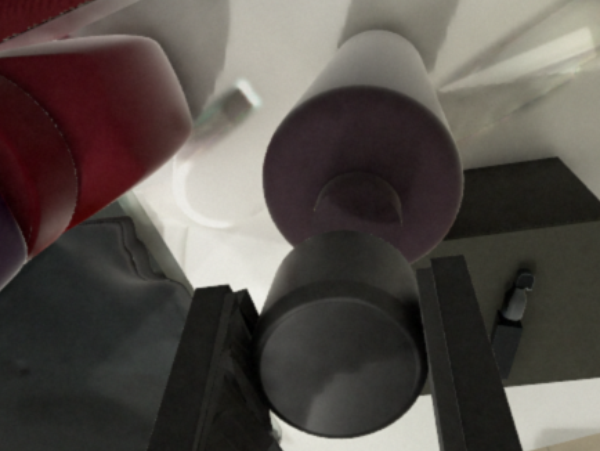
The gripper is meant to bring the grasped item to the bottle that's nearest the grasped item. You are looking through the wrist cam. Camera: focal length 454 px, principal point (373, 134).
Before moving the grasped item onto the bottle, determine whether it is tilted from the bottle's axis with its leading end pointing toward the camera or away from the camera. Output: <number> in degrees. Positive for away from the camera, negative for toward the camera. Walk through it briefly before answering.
If it were straight, the grasped item would be seen about 38° from end-on
It's seen about 33° from end-on
Its tail end leans 38 - 33 = 5° toward the camera, so its leading end points away from the camera
Answer: 5
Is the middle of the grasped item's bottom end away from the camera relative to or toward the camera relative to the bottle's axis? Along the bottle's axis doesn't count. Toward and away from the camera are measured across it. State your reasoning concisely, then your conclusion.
Leading end at (345, 296), bottle at (355, 229)
Gap along the axis ≈ 25.1 mm
Pushed straight on, it lands at (353, 239)
Its miss has a component of 9.6 px away from the camera
Scale that way ≈ 3.09 px/mm
Offset = 9.6 / 3.09 = 3.1 mm
Answer: away
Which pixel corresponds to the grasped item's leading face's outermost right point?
(417, 305)
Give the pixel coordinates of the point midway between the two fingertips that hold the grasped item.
(340, 313)
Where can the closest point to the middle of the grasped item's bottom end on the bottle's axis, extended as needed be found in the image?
(347, 285)
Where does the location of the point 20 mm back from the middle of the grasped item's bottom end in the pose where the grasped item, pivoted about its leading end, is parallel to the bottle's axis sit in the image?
(335, 364)
